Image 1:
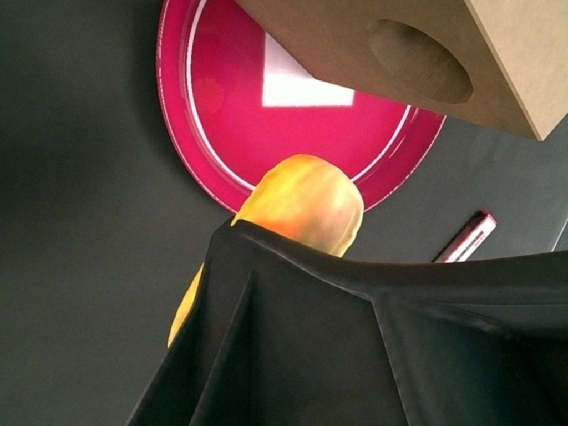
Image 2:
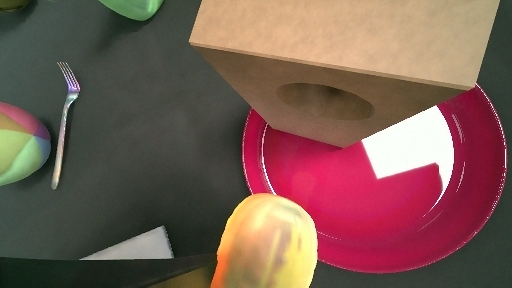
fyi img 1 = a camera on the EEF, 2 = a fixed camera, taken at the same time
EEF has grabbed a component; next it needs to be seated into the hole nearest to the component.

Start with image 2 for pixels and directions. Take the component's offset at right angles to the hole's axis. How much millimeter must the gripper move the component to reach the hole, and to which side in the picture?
3 mm to the right
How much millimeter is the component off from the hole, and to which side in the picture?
3 mm to the left
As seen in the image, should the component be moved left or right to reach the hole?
Right
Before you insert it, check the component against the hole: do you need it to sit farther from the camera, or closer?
Farther
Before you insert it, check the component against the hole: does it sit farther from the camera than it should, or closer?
Closer
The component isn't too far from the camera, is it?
No, it isn't.
